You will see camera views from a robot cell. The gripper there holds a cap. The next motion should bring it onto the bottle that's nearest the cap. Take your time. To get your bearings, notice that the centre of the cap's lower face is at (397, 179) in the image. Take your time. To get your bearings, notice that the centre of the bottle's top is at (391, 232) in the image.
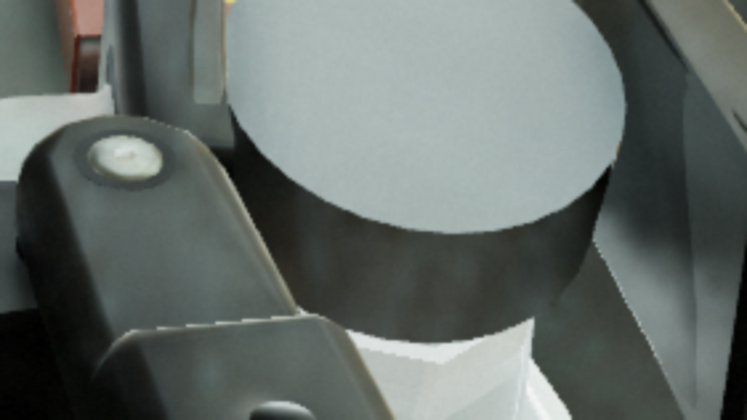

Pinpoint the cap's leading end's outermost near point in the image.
(361, 334)

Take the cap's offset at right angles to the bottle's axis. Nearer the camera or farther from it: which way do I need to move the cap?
Farther from it.

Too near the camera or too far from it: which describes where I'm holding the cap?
Too near the camera.

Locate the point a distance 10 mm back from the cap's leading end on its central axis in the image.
(416, 88)

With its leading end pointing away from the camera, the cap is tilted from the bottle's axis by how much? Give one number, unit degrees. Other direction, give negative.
0

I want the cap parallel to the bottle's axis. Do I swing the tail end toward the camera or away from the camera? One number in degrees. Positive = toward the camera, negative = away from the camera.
0

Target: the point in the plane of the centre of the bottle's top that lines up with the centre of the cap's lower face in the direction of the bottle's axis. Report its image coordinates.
(378, 265)

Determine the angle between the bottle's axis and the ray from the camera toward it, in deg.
40°

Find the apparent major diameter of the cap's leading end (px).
394 px

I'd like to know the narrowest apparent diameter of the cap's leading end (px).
294 px
